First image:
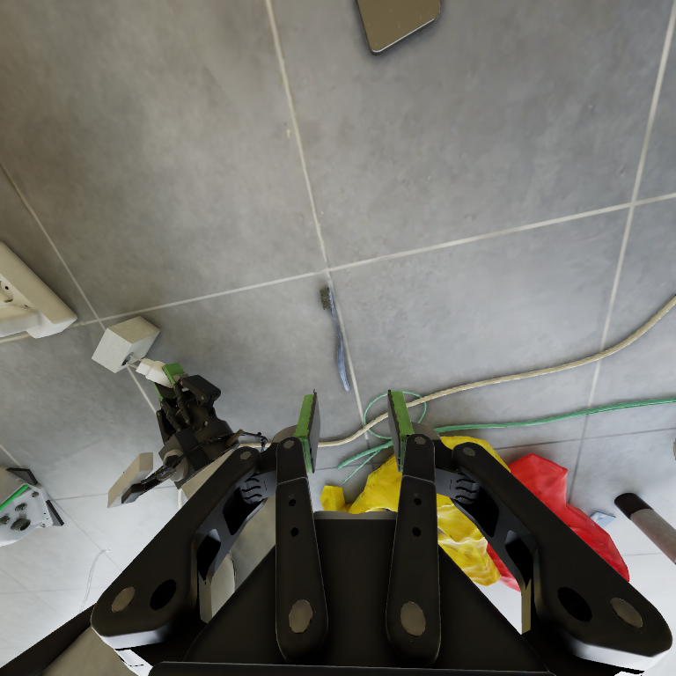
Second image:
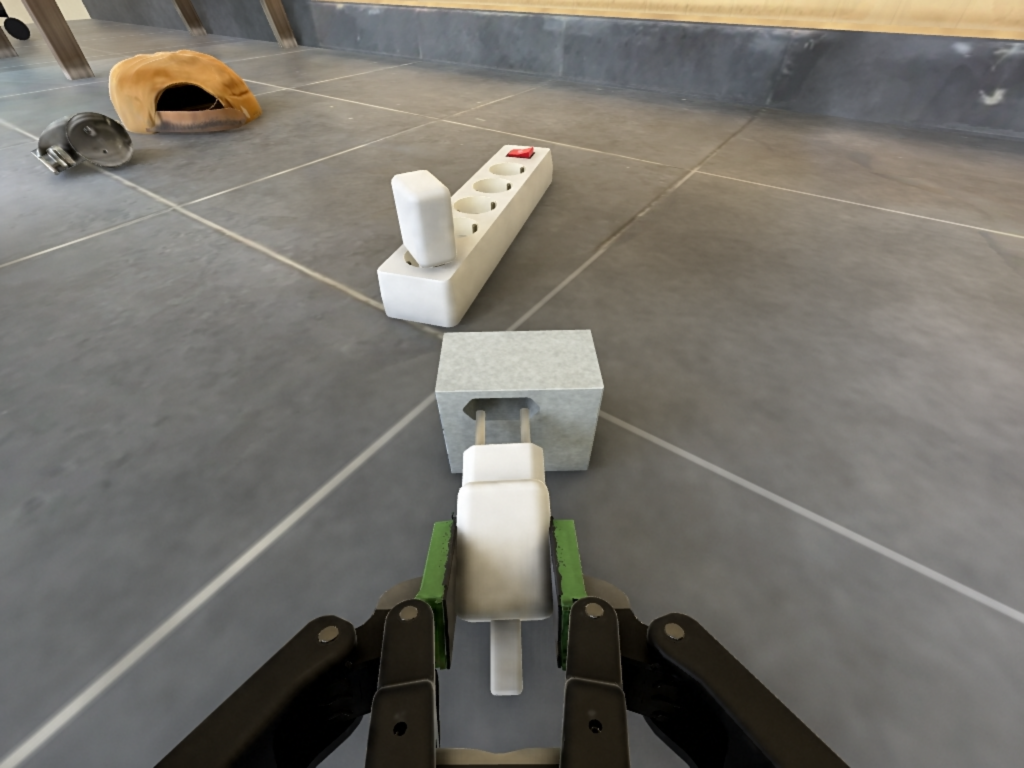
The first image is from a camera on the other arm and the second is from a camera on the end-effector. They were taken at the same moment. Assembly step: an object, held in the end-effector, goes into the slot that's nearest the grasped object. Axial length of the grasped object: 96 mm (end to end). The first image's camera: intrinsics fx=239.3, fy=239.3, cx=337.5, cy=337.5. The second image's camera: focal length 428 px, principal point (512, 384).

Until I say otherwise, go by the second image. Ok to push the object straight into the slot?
No. Tilt the object's rear end 13° toward the camera, pivoting on its leading end. Then slide it straight in.
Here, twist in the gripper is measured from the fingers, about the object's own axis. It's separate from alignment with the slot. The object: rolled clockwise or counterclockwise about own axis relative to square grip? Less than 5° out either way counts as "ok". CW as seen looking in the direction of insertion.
ok
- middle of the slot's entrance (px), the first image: (127, 358)
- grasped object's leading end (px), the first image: (128, 359)
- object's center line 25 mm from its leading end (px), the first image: (145, 366)
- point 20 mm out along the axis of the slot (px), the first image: (139, 366)
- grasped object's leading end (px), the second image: (502, 411)
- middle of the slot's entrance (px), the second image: (501, 409)
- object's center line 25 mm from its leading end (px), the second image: (503, 468)
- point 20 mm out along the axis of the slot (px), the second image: (501, 448)
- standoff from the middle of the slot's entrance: 0.9 mm
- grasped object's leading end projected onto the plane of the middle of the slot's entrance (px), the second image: (502, 409)
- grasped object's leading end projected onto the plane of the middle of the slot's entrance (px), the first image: (127, 358)
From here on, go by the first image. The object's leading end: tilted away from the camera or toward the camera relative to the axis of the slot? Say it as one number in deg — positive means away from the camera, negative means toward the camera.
-8
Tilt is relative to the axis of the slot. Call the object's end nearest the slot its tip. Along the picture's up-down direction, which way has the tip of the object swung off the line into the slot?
Downward
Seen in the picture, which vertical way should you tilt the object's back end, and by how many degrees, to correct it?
Down, 10°
